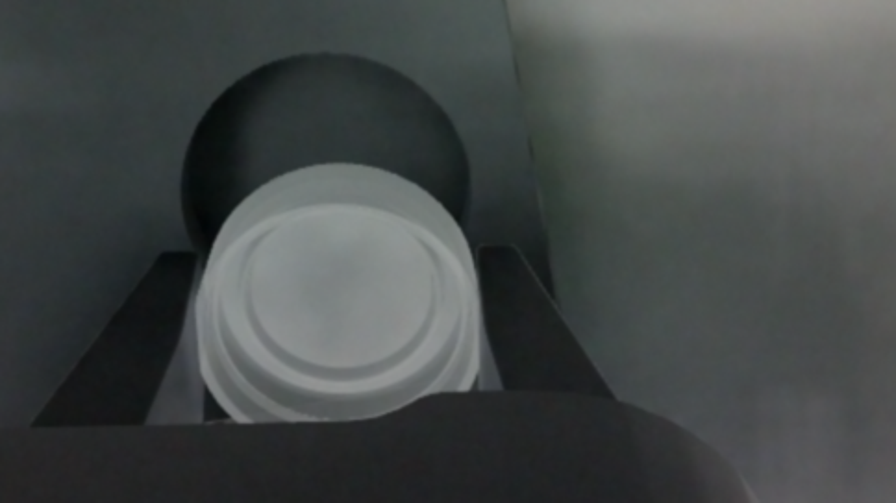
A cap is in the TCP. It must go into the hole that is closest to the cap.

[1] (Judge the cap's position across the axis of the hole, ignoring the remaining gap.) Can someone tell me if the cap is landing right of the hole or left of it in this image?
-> It's landing right of it.
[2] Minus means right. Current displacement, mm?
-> -2.6 mm
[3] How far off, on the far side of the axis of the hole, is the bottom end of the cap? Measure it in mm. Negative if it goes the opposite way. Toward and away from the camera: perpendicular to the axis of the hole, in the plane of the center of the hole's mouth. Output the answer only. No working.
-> 8.8
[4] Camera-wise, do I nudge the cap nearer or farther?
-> nearer
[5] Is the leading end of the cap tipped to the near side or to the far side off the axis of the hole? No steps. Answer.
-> near side
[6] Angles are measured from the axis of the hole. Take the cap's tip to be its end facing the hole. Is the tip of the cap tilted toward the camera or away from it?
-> toward
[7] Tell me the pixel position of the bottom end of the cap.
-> x=341, y=282
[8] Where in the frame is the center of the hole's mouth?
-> x=326, y=194
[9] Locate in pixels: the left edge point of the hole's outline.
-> x=180, y=182
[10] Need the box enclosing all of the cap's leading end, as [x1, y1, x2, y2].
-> [208, 160, 474, 396]
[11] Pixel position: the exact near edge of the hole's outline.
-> x=338, y=53
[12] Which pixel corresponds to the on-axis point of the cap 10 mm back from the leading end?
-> x=338, y=328
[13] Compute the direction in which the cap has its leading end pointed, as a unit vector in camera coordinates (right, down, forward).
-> [-0.01, -0.37, 0.93]
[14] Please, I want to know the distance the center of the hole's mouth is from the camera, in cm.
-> 17.6 cm
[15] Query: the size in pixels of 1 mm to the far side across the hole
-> 8.6
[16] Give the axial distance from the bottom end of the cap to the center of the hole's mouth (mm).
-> 3.7 mm
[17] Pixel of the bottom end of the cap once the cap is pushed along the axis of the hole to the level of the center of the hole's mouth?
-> x=342, y=270
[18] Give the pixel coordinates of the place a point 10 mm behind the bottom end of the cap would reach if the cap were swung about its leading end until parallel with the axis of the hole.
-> x=339, y=316
